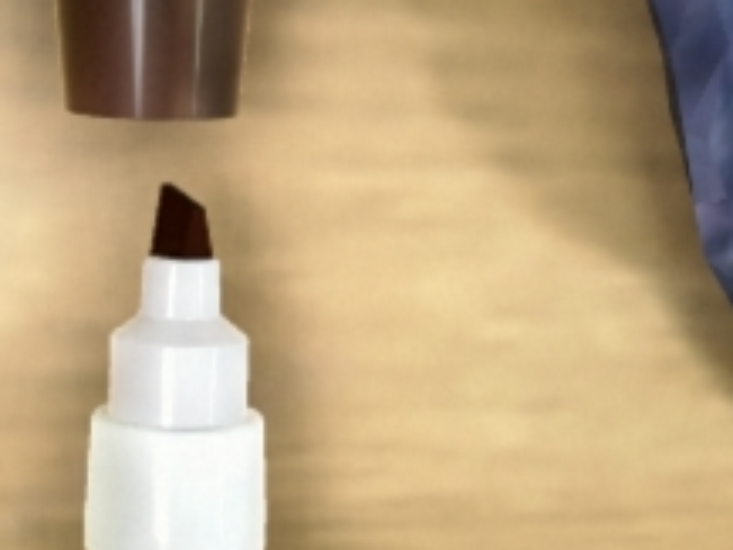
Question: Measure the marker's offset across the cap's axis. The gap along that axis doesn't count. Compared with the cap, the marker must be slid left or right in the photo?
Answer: Left
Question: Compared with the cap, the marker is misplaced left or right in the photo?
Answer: Right
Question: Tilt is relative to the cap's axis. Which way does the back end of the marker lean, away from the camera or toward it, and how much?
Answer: Toward the camera, 6 degrees.
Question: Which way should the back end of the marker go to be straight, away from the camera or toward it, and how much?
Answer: Away from the camera, 6 degrees.
